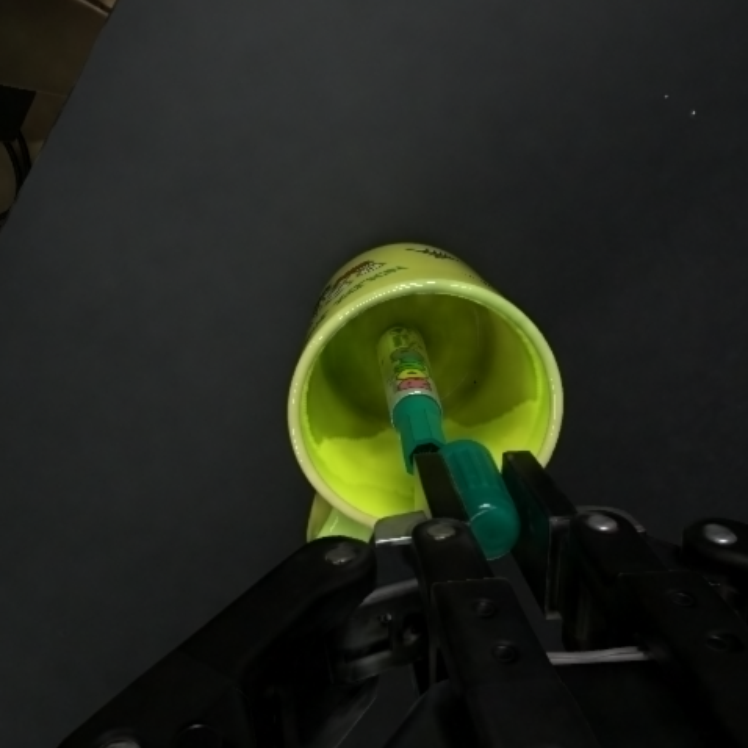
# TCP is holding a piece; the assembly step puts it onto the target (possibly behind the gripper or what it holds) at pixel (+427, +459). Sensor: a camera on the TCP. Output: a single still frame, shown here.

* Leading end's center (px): (461, 470)
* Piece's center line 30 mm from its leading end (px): (486, 528)
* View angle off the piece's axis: 27°
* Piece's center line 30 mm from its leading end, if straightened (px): (482, 531)
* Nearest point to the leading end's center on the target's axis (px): (430, 471)
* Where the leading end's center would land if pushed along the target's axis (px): (457, 458)
